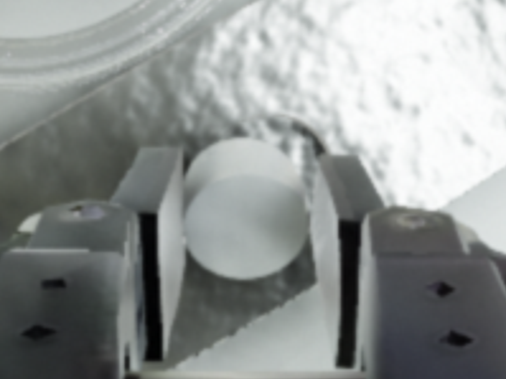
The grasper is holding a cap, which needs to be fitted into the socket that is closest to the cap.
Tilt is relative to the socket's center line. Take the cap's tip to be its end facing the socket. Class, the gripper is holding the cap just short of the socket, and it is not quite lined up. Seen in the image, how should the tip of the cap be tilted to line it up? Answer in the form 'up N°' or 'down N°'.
down 28°
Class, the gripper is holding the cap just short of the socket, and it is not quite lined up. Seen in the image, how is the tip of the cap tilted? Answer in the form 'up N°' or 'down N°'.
up 28°
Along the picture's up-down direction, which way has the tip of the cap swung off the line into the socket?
Upward
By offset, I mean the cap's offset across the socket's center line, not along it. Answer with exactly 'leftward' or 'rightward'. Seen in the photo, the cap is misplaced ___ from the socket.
leftward
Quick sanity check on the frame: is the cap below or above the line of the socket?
Below
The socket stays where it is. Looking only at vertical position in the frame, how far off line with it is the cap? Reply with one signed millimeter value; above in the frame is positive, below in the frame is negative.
-1.5 mm
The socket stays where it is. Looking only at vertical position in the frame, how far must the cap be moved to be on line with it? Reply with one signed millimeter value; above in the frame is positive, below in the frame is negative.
+1.5 mm
